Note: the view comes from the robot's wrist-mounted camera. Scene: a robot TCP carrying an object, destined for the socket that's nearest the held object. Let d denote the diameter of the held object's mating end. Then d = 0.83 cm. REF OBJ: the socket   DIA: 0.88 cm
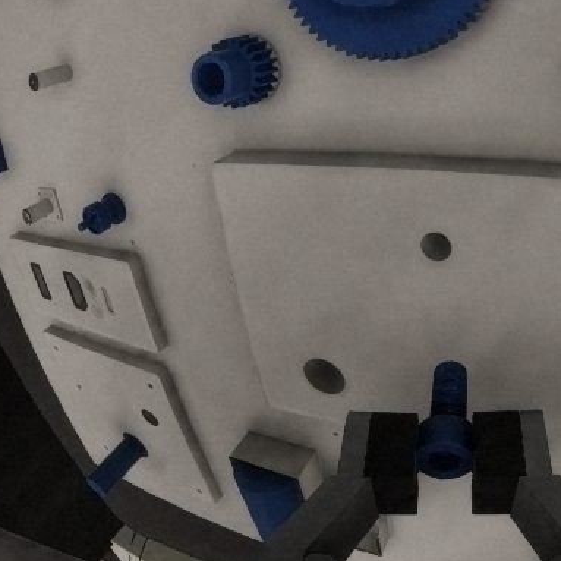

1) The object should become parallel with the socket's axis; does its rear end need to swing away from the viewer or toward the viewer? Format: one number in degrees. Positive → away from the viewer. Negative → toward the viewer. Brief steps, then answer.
Leading end at [450, 371]
20 mm back along its center line: [446, 431]
If it were straight, that would be at [427, 428]
The difference has a component of 4.1 px toward the viewer
At about 3.01 px/mm, that's 4.1 / 3.01 = 1.4 mm
Its rear end leans asin(1.4 / 20) = 4° that way, so its leading end points away from the viewer
Final answer: 4
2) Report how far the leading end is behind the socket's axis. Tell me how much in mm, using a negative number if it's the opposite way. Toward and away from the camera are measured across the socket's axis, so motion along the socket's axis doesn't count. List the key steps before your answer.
Leading end at [450, 371], socket at [435, 247]
Gap along the axis ≈ 30.3 mm
Pushed straight in, it lands at [475, 306]
Its miss has a component of 37.0 px away from the viewer
Scale that way ≈ 2.93 px/mm
Offset = 37.0 / 2.93 = 12.6 mm
Final answer: 12.6
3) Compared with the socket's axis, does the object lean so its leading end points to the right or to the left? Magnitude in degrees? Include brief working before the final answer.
Leading end at [450, 371]
20 mm back along its center line: [446, 431]
If it were straight, that would be at [427, 428]
The difference has a component of 17.6 px to the right
At about 4.56 px/mm, that's 17.6 / 4.56 = 3.9 mm
Its rear end leans asin(3.9 / 20) = 11° that way, so its leading end points to the left
Final answer: 11° left
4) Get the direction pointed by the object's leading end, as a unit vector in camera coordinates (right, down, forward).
[0.12, -0.42, 0.90]
